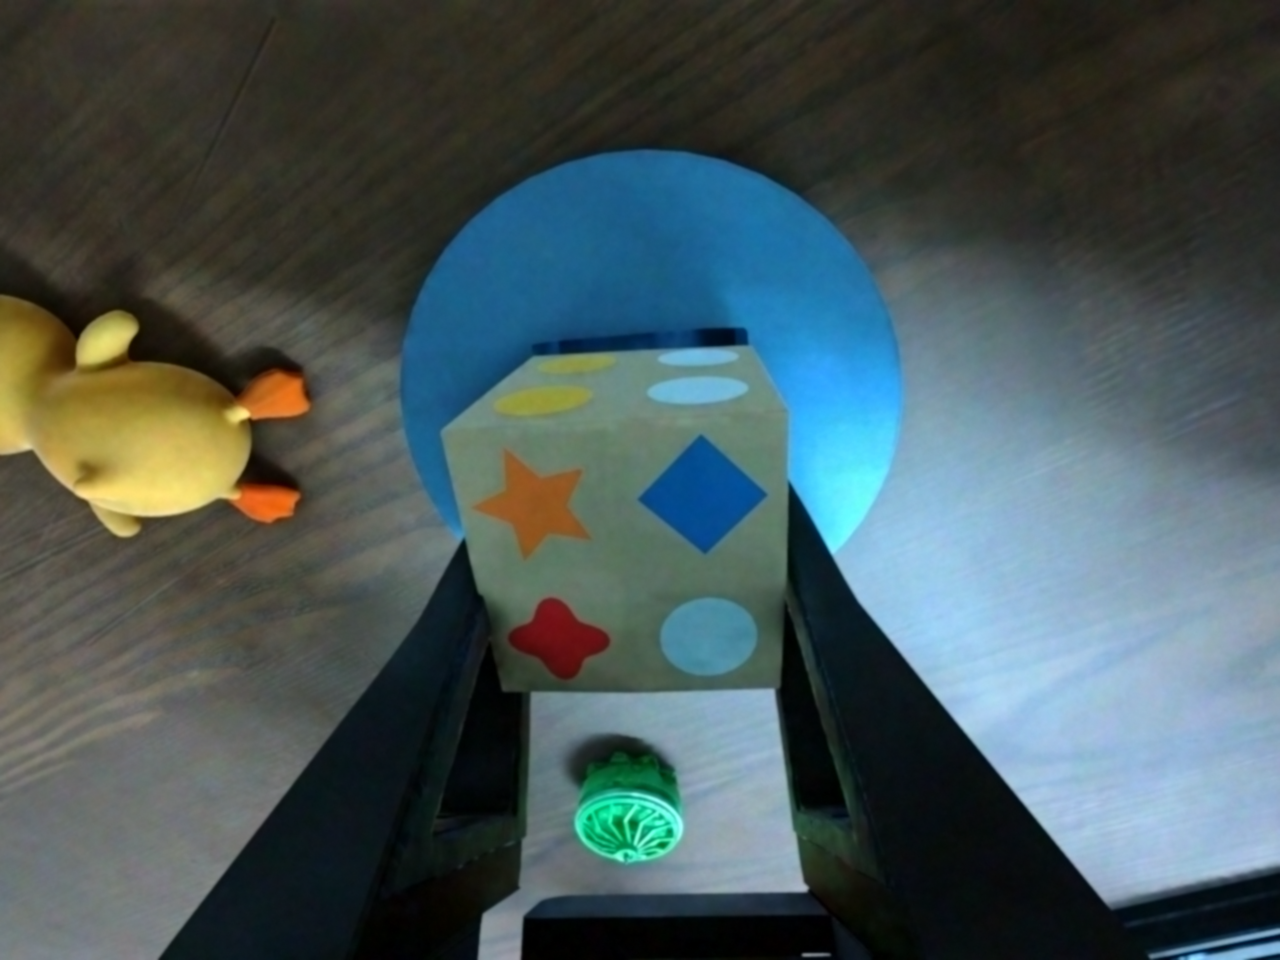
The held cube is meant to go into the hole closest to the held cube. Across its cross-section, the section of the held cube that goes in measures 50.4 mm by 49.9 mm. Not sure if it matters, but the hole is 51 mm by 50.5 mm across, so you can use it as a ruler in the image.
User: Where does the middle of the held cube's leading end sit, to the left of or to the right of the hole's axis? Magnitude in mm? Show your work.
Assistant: Leading end at (646, 453), hole at (646, 436)
Gap along the axis ≈ 7.7 mm
Pushed straight in, it lands at (647, 440)
Its miss has a component of 1.6 px to the right
Scale that way ≈ 4.02 px/mm
Offset = 1.6 / 4.02 = 0.4 mm
Final answer: right, 0.4 mm
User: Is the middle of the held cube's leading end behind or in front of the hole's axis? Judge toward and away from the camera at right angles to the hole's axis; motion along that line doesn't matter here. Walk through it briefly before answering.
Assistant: Leading end at (646, 453), hole at (646, 436)
Gap along the axis ≈ 7.7 mm
Pushed straight in, it lands at (647, 440)
Its miss has a component of 3.5 px away from the viewer
Scale that way ≈ 3.71 px/mm
Offset = 3.5 / 3.71 = 0.9 mm
Final answer: behind
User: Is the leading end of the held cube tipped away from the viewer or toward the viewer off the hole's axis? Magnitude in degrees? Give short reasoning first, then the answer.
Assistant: If it were straight, the held cube would be seen about 24° from end-on
It's seen about 22° from end-on
Its back end leans 24 - 22 = 2° toward the viewer, so its leading end points away from the viewer
Final answer: away, 2 deg
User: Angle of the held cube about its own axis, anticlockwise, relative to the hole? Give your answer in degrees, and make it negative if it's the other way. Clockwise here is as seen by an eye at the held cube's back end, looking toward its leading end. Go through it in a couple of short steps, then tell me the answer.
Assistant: Across its leading end, its midline runs from (545, 456) to (749, 450)
Matched to the hole, that would run from (545, 457) to (749, 448)
So it's rolled about 1° clockwise
Final answer: -1
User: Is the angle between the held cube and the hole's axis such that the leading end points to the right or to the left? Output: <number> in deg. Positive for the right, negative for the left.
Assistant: 1
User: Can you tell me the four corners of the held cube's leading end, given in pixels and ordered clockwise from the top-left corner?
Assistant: (531, 354), (752, 343), (747, 540), (558, 544)
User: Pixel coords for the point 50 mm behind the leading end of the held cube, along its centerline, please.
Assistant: (627, 573)
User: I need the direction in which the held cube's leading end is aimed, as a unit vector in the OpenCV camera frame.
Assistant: [0.07, -0.42, 0.91]
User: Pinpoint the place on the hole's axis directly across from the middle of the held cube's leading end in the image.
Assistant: (644, 449)
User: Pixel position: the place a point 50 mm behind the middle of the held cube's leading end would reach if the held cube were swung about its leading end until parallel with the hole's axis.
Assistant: (633, 585)
